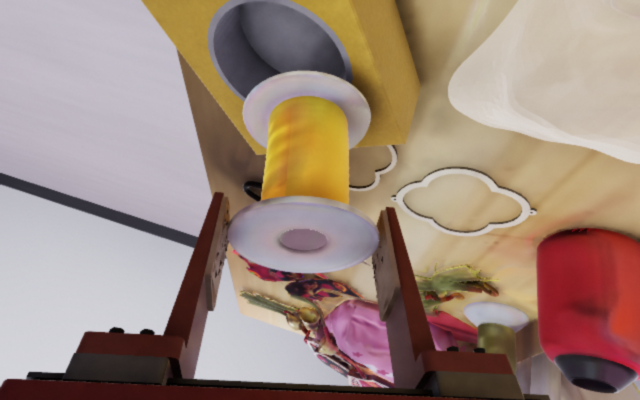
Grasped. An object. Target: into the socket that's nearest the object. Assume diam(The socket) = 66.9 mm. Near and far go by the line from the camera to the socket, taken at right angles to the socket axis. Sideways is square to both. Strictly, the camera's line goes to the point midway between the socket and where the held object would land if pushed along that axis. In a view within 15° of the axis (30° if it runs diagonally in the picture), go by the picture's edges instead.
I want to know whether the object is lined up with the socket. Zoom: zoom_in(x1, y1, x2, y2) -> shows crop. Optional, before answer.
zoom_in(160, 0, 500, 340)
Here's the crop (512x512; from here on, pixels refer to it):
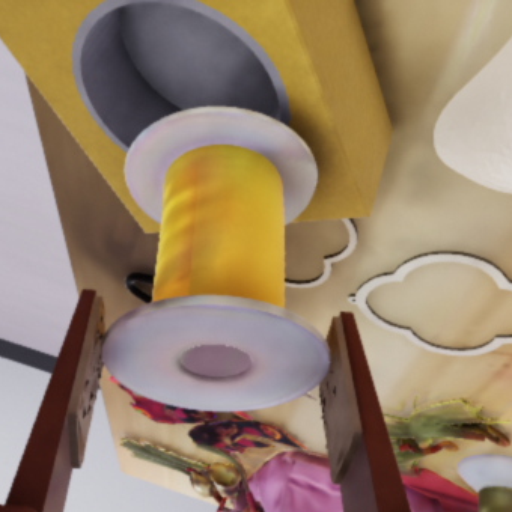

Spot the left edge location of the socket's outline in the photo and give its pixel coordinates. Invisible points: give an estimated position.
[81, 47]

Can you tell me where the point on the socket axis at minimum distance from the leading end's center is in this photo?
[161, 132]

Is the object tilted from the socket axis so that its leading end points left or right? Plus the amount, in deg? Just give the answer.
15.3 deg left

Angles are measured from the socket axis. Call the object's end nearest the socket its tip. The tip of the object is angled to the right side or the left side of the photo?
It is angled to the left side.

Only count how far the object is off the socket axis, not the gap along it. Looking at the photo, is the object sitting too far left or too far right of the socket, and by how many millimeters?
Too far right, 22.6 mm

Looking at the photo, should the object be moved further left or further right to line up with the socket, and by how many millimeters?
Further left, 22.6 mm

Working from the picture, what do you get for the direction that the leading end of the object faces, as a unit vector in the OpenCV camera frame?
[0.03, -0.85, 0.52]

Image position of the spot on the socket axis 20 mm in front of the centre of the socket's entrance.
[155, 143]

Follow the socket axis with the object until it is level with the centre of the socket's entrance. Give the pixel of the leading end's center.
[235, 146]

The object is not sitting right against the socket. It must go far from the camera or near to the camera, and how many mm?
Near to the camera, by 5.6 mm.

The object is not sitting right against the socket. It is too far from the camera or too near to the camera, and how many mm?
Too far from the camera, by 5.6 mm.

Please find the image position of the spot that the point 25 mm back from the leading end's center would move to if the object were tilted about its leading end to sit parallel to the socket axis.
[194, 237]

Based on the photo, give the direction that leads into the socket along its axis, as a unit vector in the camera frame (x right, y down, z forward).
[0.30, -0.80, 0.52]

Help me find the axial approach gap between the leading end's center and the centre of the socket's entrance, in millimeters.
15.0

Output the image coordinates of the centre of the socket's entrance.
[178, 101]

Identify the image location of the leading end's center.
[221, 178]
